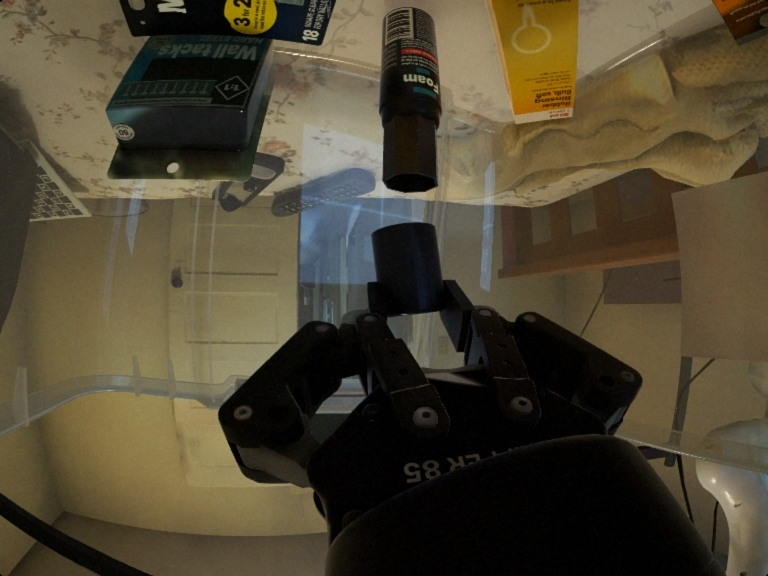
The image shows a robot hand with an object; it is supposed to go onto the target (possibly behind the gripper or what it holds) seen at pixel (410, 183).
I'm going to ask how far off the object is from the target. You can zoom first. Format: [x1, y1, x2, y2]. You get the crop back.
[290, 140, 520, 370]
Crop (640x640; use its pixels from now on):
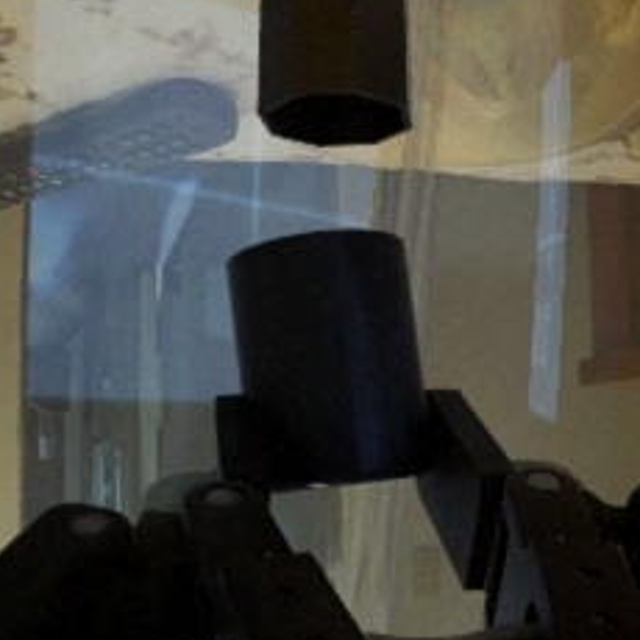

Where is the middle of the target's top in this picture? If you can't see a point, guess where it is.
[336, 120]

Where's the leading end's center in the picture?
[315, 255]

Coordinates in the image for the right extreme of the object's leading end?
[404, 244]

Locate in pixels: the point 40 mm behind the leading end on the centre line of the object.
[341, 464]

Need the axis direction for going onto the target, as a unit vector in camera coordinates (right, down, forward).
[0.02, -1.00, 0.06]

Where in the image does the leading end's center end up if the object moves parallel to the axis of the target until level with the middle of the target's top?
[315, 147]

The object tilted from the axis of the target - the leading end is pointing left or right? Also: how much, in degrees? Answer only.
left, 8 deg

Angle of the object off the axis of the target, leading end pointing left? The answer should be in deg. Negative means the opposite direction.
8

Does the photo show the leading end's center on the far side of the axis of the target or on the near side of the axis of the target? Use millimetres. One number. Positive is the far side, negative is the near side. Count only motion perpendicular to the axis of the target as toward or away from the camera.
14

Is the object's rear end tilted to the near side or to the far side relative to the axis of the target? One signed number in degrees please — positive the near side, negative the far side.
1

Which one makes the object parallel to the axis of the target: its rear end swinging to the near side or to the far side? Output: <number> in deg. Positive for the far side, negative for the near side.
1
